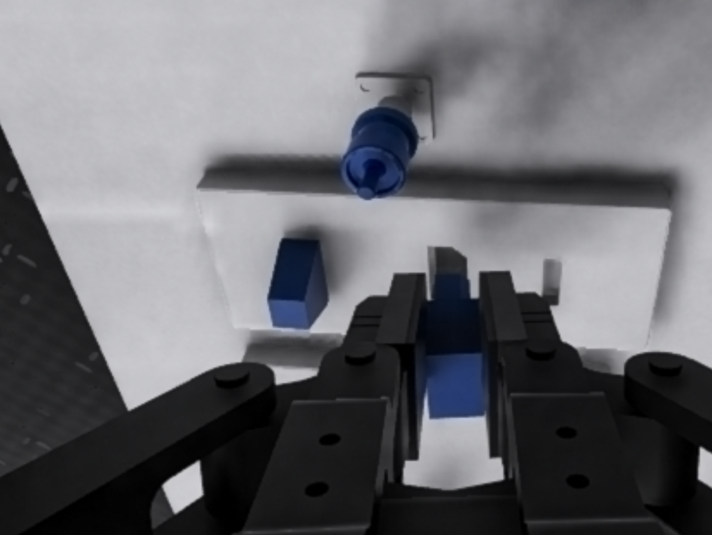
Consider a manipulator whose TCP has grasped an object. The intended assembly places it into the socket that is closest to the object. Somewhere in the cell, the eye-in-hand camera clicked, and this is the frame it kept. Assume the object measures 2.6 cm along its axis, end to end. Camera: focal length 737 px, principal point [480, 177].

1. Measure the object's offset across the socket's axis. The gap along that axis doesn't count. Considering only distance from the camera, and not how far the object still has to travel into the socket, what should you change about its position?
Move it farther from the camera
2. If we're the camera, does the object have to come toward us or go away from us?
away from us
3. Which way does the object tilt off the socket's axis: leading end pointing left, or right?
left
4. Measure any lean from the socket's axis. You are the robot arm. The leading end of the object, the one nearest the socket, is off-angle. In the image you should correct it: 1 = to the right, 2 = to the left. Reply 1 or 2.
1
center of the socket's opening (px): [447, 275]
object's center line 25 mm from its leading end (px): [454, 384]
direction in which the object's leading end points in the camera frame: [-0.04, -0.59, 0.81]
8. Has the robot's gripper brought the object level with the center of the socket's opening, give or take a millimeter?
no
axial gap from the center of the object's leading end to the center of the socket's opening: 14.0 mm
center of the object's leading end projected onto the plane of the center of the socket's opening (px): [459, 260]
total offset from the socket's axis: 6.3 mm
